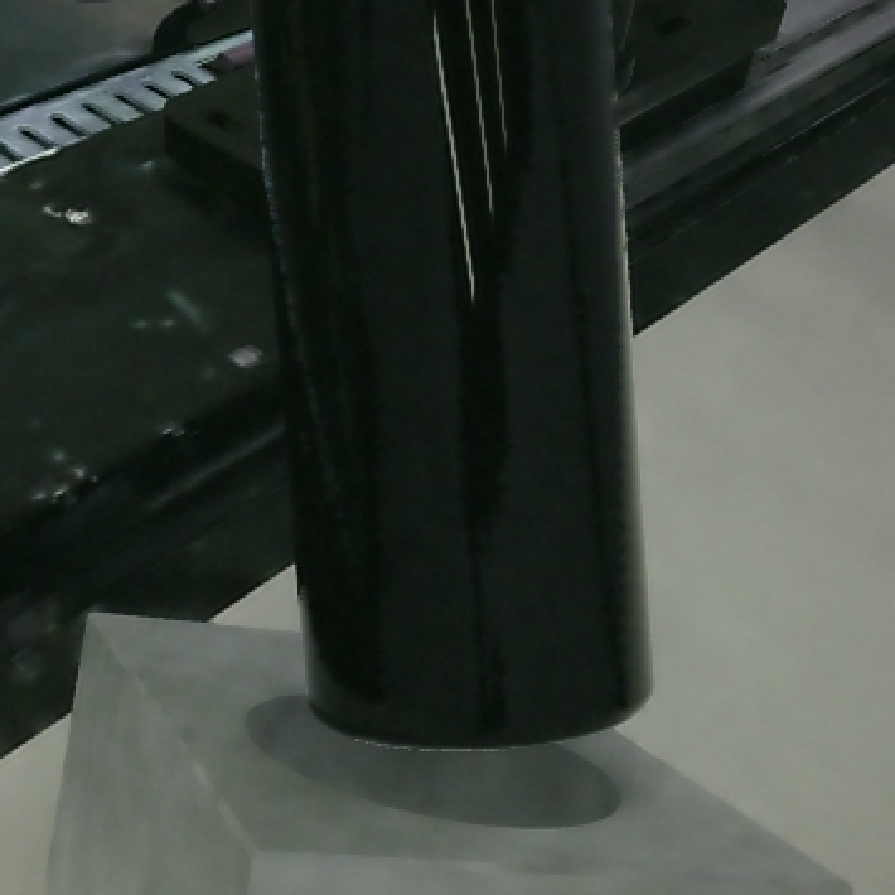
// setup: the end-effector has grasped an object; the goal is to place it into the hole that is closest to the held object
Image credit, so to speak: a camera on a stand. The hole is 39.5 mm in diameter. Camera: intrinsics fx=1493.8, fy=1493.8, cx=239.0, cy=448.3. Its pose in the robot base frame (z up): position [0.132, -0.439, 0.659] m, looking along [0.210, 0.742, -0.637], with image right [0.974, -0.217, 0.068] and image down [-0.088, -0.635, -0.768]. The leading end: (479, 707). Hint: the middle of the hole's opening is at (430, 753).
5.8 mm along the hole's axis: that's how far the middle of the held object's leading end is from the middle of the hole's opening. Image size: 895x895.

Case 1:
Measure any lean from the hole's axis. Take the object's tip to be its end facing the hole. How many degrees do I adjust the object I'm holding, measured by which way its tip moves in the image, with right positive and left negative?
-15°
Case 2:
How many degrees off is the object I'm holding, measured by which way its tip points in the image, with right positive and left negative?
15°
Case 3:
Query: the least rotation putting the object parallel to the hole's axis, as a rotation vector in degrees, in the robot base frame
[5, 11, -8]
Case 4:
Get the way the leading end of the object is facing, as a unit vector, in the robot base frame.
[0.01, -0.60, -0.80]
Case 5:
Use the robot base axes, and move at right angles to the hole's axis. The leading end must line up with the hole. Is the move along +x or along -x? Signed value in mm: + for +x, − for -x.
-3.7
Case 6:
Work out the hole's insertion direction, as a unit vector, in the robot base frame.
[-0.22, -0.50, -0.83]
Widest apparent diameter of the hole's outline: 384 px
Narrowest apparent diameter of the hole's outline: 110 px
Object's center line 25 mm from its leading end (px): (461, 468)
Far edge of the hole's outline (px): (441, 706)
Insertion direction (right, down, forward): [-0.17, 0.98, 0.11]
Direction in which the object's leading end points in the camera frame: [0.08, 0.99, 0.07]
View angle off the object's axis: 75 degrees
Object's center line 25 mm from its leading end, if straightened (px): (524, 472)
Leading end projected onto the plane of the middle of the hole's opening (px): (468, 761)
